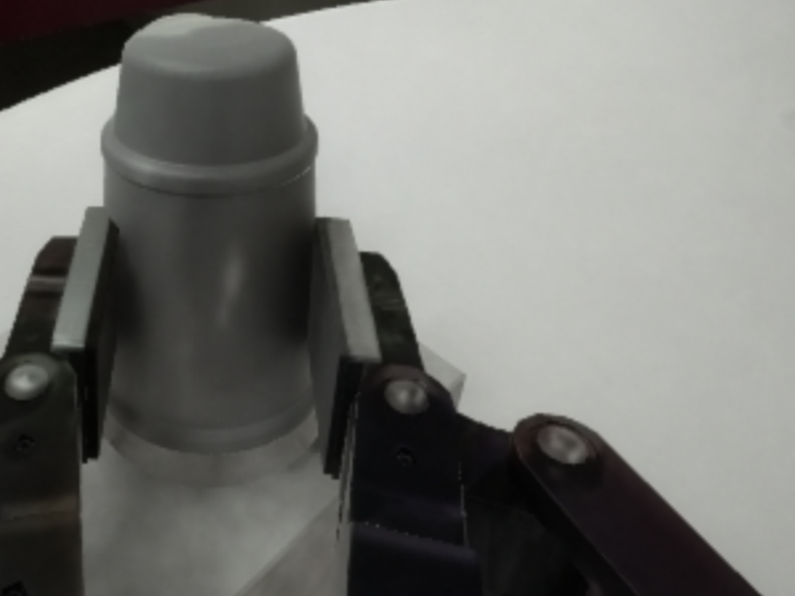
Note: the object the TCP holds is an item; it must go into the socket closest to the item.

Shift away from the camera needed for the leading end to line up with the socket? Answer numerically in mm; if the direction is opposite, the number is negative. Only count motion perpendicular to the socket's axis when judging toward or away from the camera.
4.2

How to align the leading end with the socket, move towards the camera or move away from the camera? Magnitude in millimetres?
Away, 4.2 mm

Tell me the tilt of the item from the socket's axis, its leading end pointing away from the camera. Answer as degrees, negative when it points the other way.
-9

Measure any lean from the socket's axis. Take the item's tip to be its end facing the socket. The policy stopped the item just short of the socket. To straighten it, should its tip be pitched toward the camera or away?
Its tip should be pitched away from the camera.
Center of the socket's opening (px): (209, 370)
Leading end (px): (209, 369)
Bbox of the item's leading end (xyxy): [94, 298, 324, 461]
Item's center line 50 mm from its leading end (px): (213, 136)
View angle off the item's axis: 49 degrees
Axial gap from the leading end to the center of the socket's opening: 5.5 mm
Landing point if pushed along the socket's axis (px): (208, 388)
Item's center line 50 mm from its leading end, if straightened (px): (215, 160)
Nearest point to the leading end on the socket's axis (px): (209, 351)
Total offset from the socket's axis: 4.2 mm
